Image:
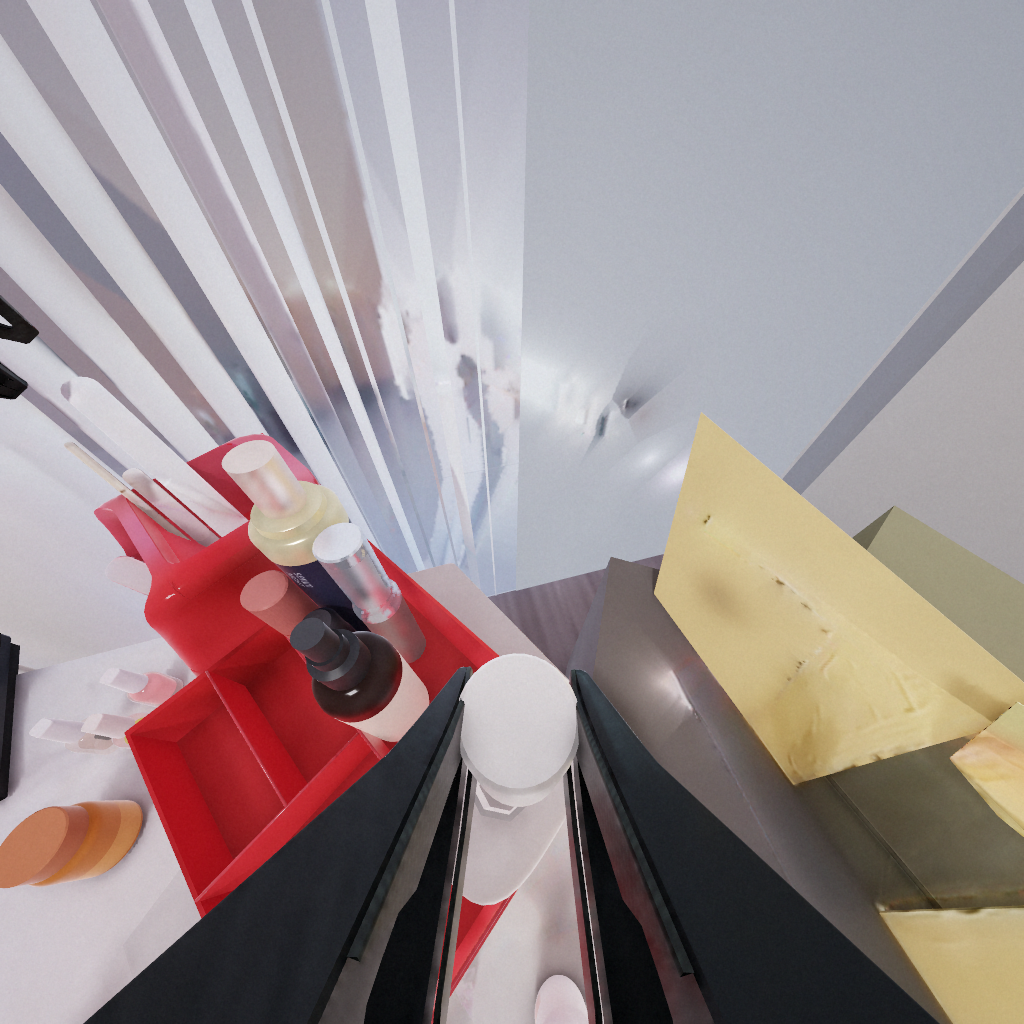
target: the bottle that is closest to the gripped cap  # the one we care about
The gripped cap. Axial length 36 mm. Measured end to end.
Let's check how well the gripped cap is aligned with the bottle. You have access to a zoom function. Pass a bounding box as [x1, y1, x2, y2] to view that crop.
[380, 630, 610, 860]
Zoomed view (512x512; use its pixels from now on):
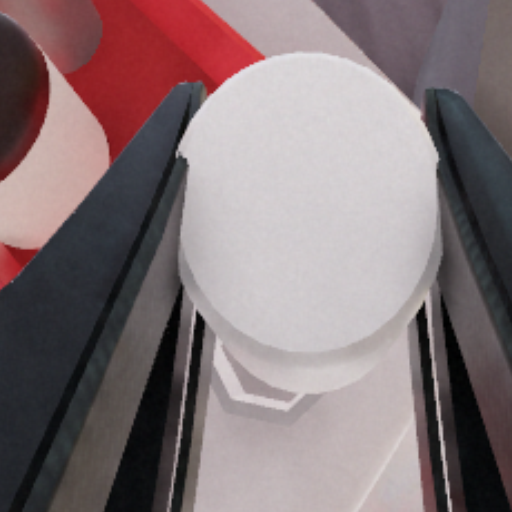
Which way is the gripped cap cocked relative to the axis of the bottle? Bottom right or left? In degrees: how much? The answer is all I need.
0.7° right
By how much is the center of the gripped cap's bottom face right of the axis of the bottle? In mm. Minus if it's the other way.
4.6
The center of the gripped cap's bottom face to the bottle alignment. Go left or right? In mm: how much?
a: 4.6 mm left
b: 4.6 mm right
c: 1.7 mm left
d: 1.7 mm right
a
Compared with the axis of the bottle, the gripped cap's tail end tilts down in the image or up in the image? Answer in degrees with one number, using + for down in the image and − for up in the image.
-2.7
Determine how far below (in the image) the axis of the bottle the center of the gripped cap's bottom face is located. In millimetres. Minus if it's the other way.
-5.9
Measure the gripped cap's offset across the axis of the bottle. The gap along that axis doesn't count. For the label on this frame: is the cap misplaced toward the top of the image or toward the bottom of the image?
Top
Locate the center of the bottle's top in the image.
(271, 320)
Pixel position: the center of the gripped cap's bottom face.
(307, 257)
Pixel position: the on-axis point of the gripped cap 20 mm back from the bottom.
(307, 225)
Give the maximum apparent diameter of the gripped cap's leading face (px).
251
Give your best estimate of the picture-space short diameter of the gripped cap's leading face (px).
211
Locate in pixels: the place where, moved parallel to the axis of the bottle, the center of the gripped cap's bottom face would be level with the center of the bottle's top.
(307, 265)
